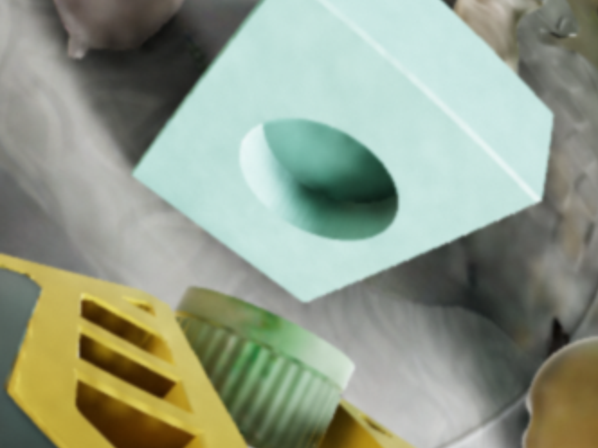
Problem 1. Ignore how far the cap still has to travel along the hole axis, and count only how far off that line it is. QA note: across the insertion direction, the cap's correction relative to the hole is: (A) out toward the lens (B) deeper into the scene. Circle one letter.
A
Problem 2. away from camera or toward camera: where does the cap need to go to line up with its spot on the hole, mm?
toward camera, 1.3 mm
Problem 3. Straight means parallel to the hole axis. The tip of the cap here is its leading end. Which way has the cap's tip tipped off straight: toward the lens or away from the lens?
Toward the lens, by 14°.
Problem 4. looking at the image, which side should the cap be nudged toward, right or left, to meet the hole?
left
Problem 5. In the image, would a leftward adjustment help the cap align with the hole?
Yes
